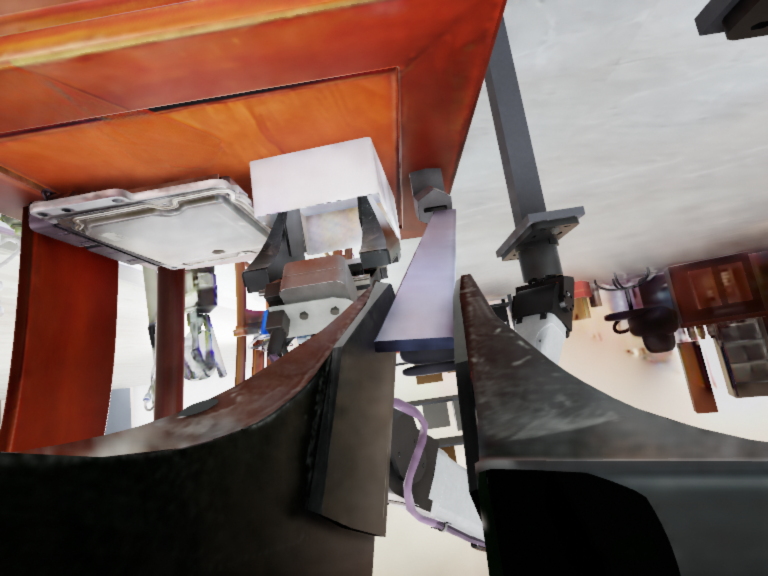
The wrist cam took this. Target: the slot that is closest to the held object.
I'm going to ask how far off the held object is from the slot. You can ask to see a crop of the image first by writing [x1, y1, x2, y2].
[390, 170, 490, 270]
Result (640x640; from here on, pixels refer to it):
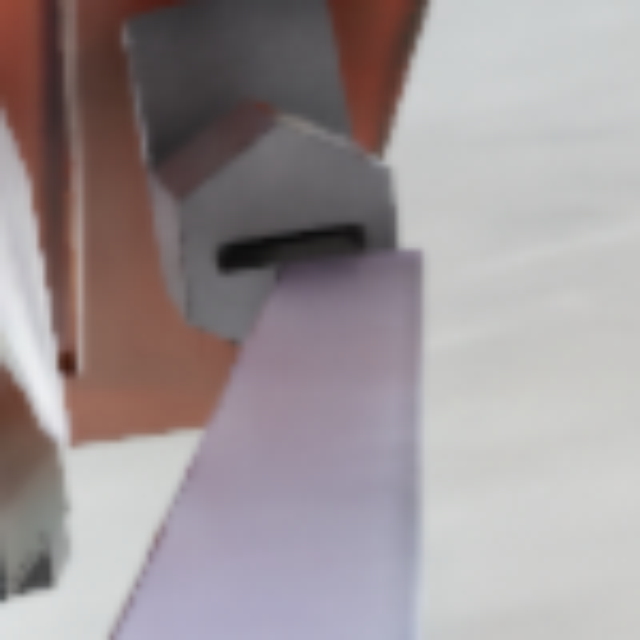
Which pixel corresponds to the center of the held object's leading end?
[351, 266]
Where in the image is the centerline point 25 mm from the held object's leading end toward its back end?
[346, 287]
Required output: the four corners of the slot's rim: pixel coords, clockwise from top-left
[214, 245], [364, 221], [367, 251], [217, 275]
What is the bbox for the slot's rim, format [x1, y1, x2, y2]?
[214, 221, 367, 275]
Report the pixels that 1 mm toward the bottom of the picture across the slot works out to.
7.2
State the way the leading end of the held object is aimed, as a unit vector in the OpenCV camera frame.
[0.16, -0.28, 0.95]
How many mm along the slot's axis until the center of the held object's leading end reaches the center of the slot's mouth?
Hard to tell when looking along the axis: probably 0 to 19 mm. A look from the side would help.
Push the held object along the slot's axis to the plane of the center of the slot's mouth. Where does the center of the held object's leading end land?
[348, 264]
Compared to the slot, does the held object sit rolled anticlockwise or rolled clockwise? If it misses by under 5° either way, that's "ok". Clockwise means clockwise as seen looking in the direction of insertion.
ok
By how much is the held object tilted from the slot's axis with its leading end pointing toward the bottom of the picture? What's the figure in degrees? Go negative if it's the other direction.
3
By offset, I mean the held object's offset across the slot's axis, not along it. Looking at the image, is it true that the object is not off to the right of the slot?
No
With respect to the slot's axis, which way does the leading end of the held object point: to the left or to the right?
right
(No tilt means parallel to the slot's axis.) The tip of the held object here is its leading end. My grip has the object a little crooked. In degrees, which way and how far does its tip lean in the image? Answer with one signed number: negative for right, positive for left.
-12°
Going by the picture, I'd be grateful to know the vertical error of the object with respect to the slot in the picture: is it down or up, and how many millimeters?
Down, 2.2 mm
